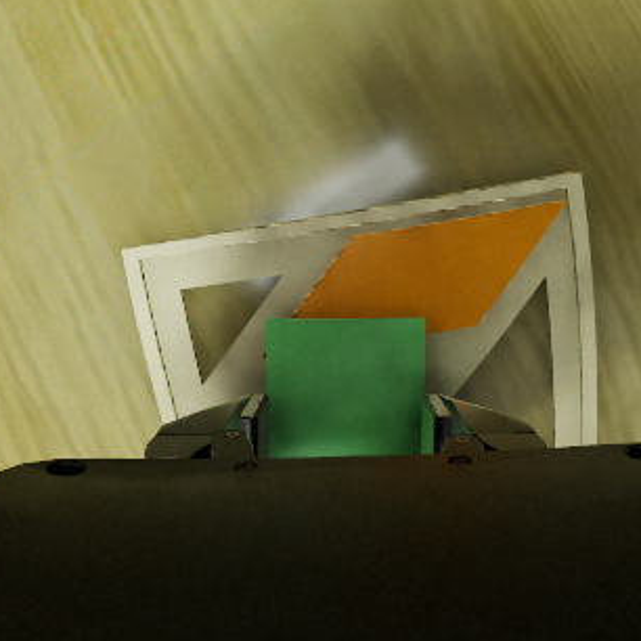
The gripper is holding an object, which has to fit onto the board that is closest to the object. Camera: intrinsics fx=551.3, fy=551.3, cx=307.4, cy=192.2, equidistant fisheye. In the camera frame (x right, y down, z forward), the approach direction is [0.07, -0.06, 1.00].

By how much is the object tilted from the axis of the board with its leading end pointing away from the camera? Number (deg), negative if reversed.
11
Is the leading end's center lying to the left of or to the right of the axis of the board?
Left
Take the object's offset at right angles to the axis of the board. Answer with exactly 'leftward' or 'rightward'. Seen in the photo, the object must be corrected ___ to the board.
rightward
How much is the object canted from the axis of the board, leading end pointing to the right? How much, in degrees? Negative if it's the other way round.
-2
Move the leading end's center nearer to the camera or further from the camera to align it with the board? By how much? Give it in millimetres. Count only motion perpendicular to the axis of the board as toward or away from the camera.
16 mm further
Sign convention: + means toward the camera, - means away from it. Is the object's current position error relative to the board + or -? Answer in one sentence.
The error is +.
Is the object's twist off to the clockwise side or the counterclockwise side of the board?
clockwise
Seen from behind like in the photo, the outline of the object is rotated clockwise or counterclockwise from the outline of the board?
clockwise
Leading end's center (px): (345, 395)
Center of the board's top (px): (384, 430)
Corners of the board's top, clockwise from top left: (140, 258), (565, 186), (577, 540), (231, 591)
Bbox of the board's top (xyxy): [140, 186, 577, 591]
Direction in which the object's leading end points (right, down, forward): [0.06, 0.14, 0.99]
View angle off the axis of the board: 28°
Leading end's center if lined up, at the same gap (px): (386, 441)
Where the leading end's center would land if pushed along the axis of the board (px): (345, 385)
